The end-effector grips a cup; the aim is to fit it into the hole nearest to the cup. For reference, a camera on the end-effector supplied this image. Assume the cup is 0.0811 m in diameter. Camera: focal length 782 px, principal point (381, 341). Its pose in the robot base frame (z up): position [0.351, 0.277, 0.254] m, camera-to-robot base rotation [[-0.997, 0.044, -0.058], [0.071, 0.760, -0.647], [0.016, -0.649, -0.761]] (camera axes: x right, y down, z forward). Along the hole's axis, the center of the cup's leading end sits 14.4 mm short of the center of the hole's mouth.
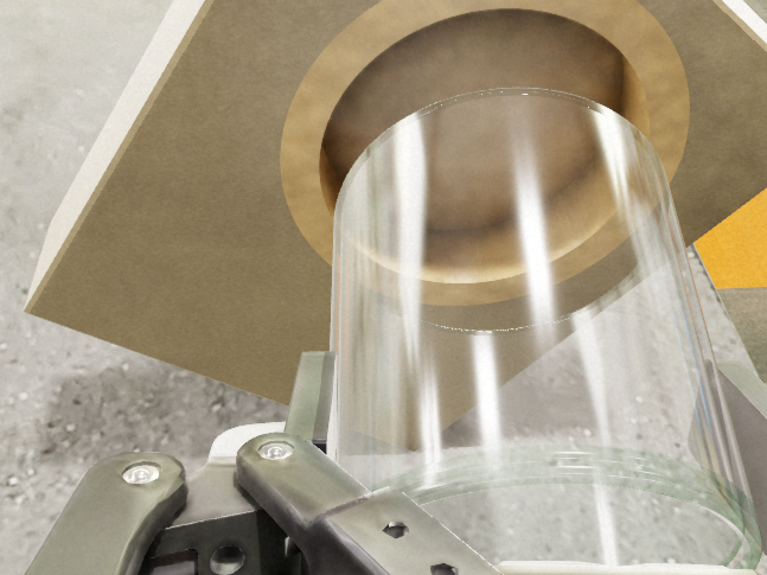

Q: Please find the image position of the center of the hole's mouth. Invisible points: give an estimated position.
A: (483, 167)
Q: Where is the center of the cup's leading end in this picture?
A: (497, 227)
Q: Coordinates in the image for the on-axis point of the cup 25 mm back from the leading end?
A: (505, 303)
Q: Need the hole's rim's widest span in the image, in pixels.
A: 337
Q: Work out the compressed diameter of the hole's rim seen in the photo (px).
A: 265
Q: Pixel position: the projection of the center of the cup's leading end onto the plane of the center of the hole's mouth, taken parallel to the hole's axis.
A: (488, 190)
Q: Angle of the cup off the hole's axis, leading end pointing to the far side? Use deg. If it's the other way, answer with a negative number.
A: 0
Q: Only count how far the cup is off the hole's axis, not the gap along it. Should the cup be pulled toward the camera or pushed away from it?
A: pulled
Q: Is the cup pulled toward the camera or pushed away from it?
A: pushed
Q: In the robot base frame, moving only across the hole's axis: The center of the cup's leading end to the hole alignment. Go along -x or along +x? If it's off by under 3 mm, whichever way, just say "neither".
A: neither
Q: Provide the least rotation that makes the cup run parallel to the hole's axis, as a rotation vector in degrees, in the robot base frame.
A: [2, 0, 5]
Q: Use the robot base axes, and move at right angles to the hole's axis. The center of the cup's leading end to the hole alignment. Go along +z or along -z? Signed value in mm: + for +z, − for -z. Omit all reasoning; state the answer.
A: 7
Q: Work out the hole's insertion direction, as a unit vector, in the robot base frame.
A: [0.00, -1.00, 0.00]
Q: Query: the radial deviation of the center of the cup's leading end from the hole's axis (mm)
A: 8
